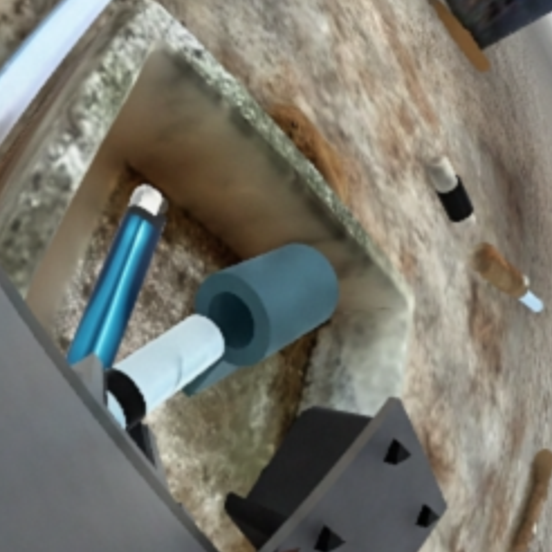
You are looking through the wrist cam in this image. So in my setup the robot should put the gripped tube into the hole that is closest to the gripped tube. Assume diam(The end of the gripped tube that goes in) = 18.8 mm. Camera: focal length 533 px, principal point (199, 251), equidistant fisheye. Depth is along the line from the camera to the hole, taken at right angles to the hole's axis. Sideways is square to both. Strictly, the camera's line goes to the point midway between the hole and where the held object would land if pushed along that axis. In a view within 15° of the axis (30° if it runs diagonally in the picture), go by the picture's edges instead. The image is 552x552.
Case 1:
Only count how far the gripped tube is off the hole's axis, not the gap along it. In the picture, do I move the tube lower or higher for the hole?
Move it higher in the picture.
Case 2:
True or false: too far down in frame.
True
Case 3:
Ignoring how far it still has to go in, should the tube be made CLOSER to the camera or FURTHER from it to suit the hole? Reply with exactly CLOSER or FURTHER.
CLOSER
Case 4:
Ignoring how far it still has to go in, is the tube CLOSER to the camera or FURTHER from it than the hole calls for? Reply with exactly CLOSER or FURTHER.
FURTHER
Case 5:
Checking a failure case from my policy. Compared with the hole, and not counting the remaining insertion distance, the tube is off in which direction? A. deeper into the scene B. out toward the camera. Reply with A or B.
A
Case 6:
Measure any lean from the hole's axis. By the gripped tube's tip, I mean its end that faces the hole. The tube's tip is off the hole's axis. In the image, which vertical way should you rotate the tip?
Down
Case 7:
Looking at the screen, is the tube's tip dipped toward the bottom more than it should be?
No
